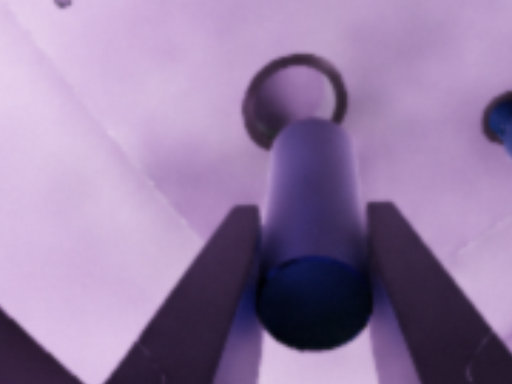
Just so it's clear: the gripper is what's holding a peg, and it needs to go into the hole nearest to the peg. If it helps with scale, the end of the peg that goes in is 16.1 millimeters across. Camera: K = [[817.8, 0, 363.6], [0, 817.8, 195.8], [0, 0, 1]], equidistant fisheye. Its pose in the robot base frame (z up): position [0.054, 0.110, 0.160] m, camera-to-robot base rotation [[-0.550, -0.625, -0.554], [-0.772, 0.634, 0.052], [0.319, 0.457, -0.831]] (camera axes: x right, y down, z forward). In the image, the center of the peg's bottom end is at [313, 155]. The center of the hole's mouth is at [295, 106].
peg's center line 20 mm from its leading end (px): [314, 205]
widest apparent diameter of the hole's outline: 86 px
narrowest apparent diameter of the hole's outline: 75 px
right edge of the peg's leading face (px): [356, 154]
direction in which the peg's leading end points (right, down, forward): [-0.06, -0.46, 0.89]
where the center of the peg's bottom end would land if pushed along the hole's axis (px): [295, 127]
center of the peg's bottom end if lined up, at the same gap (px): [314, 133]
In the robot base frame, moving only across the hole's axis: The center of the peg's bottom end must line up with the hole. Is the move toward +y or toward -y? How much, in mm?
2.8 mm -y
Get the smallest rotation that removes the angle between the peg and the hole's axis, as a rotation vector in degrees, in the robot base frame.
[12, -10, 0]
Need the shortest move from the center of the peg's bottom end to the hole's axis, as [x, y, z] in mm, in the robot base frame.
[3.6, -2.8, 0.0]
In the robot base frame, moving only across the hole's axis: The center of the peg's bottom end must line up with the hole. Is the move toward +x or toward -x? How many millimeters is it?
3.6 mm +x
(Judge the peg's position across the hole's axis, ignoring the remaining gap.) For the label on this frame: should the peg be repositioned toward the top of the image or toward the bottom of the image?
Top
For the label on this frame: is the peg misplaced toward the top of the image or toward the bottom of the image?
Bottom
